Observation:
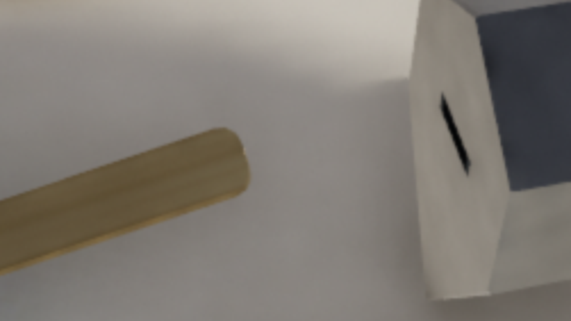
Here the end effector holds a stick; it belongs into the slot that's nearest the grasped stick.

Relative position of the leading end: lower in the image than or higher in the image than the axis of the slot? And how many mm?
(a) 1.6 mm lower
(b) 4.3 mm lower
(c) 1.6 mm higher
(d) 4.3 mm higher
c
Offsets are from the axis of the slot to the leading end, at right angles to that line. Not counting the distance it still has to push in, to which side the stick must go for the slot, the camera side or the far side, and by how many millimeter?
To the camera side, 3.7 mm.
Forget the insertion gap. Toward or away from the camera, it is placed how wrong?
Too far away from the camera
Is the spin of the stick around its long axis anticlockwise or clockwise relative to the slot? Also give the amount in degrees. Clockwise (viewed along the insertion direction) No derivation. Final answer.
clockwise, 14°
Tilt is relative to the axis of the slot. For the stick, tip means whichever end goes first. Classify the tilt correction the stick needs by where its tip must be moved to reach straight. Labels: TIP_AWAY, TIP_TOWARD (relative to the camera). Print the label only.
TIP_AWAY
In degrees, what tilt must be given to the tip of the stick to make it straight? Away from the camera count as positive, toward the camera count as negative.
+11°
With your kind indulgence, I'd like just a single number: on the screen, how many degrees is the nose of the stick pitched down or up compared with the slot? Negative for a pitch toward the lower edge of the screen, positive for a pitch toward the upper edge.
+9°
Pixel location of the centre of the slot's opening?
(454, 134)
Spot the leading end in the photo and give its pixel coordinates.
(245, 155)
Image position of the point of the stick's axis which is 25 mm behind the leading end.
(48, 221)
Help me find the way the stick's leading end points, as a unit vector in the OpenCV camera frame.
[0.95, -0.32, 0.01]
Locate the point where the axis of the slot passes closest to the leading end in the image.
(252, 168)
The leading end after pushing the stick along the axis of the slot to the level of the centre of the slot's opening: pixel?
(444, 122)
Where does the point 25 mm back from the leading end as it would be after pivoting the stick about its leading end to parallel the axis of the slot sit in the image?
(36, 190)
